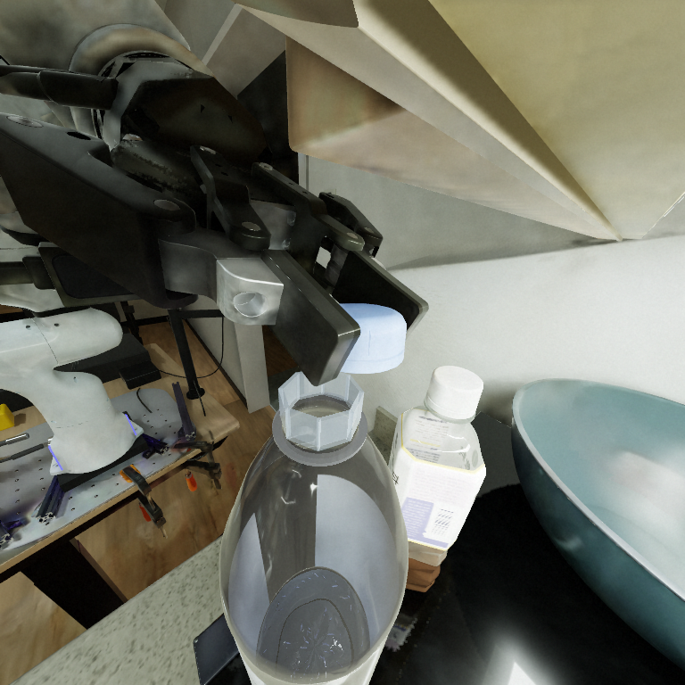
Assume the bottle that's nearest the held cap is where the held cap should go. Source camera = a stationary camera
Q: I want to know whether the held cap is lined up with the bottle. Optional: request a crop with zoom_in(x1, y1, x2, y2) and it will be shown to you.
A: zoom_in(270, 240, 480, 450)
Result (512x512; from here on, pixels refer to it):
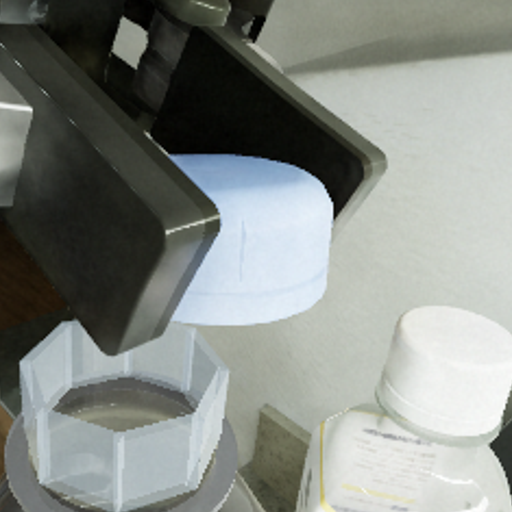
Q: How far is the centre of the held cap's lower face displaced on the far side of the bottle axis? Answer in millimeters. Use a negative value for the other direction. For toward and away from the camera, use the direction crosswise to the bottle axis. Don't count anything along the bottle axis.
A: 11.4
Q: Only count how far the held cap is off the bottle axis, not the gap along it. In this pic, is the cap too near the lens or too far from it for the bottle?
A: Too far
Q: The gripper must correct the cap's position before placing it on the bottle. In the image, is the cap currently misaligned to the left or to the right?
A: To the right
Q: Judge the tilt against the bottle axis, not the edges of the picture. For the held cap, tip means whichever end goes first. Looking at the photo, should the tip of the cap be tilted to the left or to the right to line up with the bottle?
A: To the left.
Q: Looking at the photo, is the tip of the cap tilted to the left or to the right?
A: To the right.
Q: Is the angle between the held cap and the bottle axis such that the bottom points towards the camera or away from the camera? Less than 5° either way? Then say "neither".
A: towards
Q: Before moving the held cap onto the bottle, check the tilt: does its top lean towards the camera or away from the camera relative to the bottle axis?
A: away
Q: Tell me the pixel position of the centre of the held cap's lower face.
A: (209,275)
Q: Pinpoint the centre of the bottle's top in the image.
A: (126,365)
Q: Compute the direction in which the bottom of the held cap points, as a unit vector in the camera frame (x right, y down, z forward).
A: [-0.02, 0.94, 0.33]
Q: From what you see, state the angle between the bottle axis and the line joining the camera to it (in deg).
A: 53°
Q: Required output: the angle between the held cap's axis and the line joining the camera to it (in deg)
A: 68°
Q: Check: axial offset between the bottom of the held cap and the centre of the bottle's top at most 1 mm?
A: no
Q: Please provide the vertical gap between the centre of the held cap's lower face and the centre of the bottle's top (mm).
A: 7.9 mm
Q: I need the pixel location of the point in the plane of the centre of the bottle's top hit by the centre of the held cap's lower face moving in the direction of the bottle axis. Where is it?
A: (204,322)
